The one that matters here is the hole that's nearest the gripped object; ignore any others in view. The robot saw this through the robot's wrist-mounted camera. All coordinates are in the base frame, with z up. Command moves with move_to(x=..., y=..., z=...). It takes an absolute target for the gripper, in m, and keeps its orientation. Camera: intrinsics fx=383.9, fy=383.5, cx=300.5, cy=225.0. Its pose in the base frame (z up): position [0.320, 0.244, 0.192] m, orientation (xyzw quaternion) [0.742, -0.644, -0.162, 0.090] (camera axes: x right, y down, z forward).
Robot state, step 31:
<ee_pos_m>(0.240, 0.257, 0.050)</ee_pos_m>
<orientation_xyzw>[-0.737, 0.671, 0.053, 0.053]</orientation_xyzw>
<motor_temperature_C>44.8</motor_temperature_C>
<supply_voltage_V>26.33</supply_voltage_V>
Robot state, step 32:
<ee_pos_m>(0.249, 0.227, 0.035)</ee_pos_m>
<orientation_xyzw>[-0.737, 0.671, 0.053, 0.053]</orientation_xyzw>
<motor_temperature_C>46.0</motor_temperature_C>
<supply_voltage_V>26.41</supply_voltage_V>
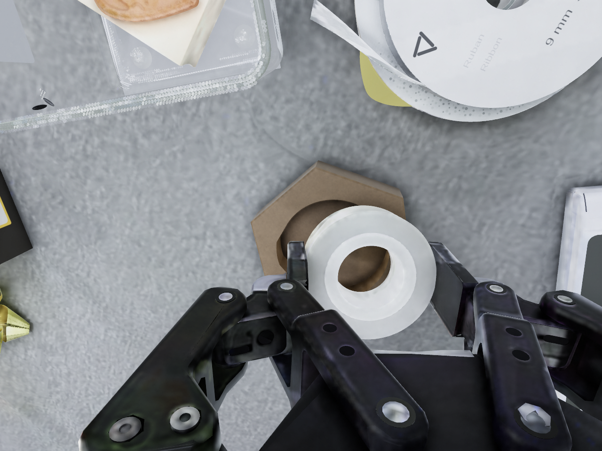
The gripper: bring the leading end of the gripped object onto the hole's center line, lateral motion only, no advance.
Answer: move_to(x=0.245, y=0.240, z=0.035)
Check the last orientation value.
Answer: [-0.737, 0.671, 0.053, 0.053]
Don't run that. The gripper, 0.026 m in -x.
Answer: move_to(x=0.223, y=0.227, z=0.035)
